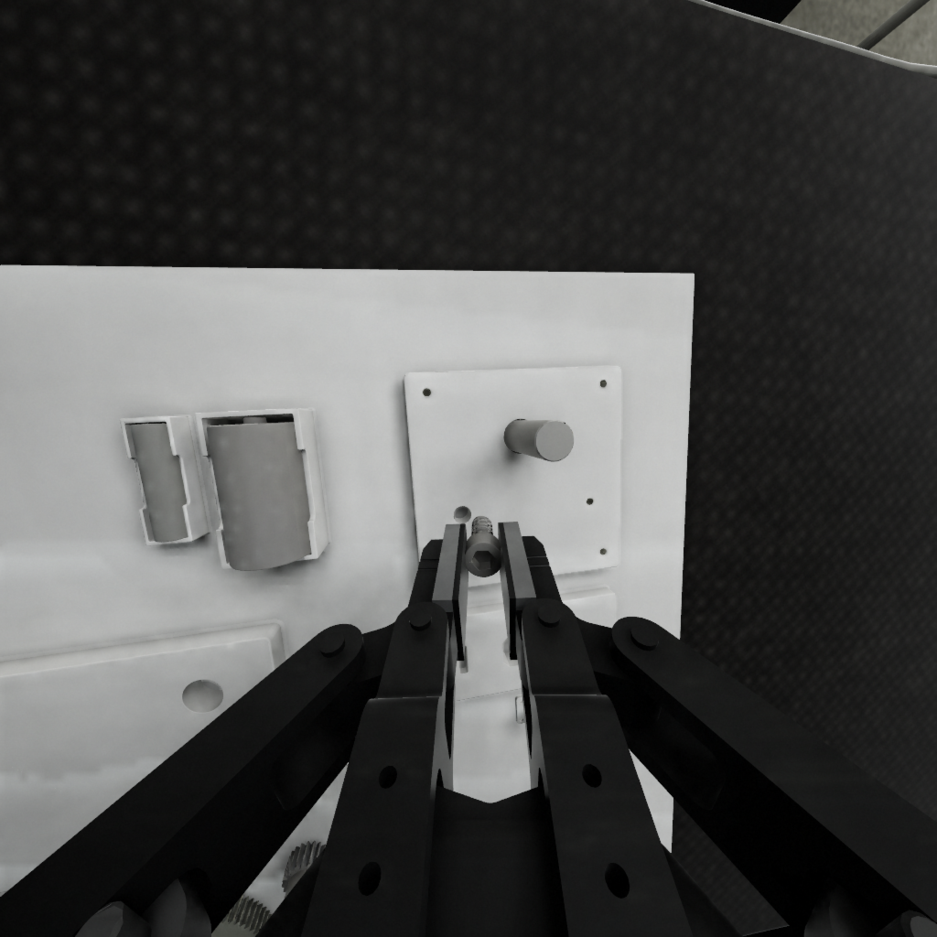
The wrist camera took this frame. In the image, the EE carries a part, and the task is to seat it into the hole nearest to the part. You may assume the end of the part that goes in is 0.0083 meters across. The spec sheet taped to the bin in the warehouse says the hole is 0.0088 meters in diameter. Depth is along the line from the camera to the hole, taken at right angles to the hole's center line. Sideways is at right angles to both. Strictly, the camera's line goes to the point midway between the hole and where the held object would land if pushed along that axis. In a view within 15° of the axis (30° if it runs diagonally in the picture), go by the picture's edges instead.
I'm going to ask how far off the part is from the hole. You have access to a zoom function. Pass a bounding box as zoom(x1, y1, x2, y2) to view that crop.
zoom(440, 460, 560, 580)
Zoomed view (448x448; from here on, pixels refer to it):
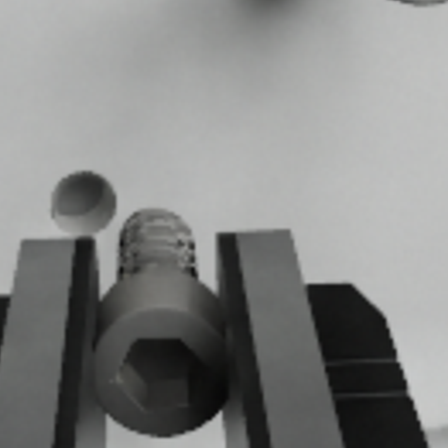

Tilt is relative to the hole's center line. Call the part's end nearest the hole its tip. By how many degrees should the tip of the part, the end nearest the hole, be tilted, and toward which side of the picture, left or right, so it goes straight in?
12.3° to the left

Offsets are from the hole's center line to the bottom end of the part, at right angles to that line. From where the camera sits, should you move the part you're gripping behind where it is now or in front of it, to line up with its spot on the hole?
Behind

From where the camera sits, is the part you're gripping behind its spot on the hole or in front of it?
In front
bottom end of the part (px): (156, 241)
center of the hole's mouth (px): (83, 205)
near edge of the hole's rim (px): (66, 177)
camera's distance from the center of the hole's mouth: 16.8 cm
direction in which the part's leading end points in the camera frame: [0.02, -0.24, 0.97]
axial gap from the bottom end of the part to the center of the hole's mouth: 31 mm
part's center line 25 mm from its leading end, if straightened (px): (212, 326)
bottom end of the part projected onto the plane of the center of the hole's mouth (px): (108, 171)
